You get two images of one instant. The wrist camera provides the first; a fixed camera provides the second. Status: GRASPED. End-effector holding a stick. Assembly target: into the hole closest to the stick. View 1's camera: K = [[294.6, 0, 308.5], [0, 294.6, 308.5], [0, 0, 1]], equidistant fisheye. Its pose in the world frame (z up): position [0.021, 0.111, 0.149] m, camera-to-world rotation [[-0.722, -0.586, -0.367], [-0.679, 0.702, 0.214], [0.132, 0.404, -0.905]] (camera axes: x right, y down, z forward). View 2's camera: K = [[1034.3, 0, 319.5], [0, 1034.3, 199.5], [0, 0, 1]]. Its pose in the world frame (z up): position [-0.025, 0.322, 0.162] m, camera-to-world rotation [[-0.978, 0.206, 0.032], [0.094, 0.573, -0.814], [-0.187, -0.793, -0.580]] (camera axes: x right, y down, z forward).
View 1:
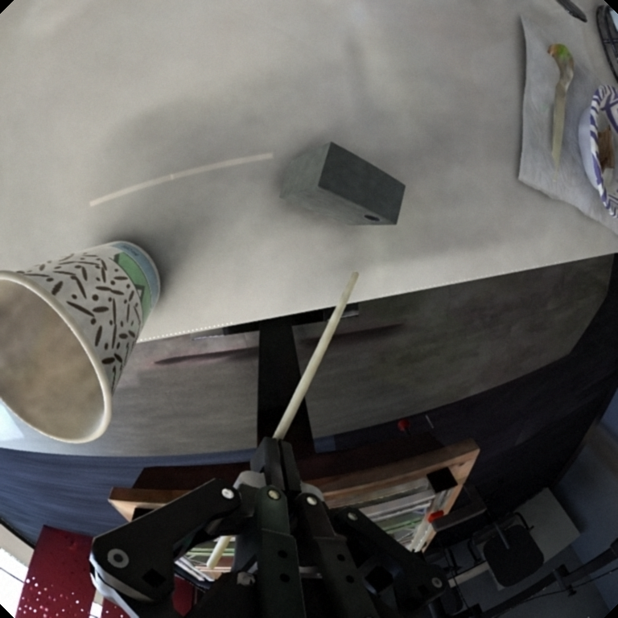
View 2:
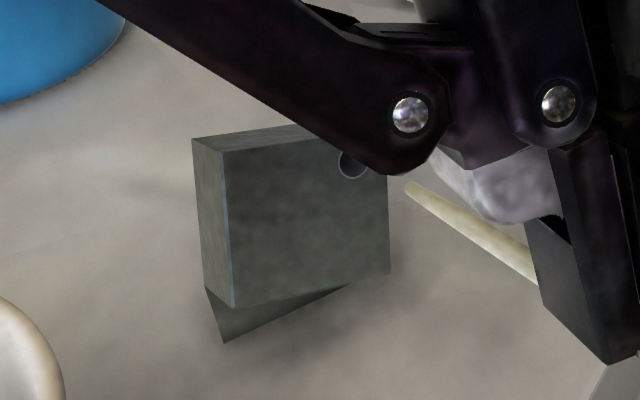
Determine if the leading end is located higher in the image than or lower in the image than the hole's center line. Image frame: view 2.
Lower
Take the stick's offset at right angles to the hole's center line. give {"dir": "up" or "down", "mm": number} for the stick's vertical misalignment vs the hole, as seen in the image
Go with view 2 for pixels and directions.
{"dir": "down", "mm": 1.2}
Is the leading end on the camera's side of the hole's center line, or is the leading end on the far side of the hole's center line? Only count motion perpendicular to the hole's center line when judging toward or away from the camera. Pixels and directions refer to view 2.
Far side
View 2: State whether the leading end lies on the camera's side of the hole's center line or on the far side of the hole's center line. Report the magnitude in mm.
Far side, 1.2 mm
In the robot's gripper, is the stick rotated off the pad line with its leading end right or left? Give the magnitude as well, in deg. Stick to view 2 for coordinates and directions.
Right, 0.1°
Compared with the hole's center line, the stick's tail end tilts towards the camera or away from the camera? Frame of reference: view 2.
Towards
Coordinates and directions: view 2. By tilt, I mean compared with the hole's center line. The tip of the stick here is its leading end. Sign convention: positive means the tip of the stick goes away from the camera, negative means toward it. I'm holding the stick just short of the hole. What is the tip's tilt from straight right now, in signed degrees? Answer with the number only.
12.0
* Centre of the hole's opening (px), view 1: (372, 218)
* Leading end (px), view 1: (356, 272)
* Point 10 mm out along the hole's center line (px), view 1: (367, 236)
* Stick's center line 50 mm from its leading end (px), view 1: (314, 362)
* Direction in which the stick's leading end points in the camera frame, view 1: [0.43, -0.90, 0.04]
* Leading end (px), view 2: (410, 187)
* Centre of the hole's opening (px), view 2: (353, 161)
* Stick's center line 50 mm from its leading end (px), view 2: (485, 236)
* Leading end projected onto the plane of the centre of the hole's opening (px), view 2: (355, 166)
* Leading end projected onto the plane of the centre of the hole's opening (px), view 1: (370, 218)
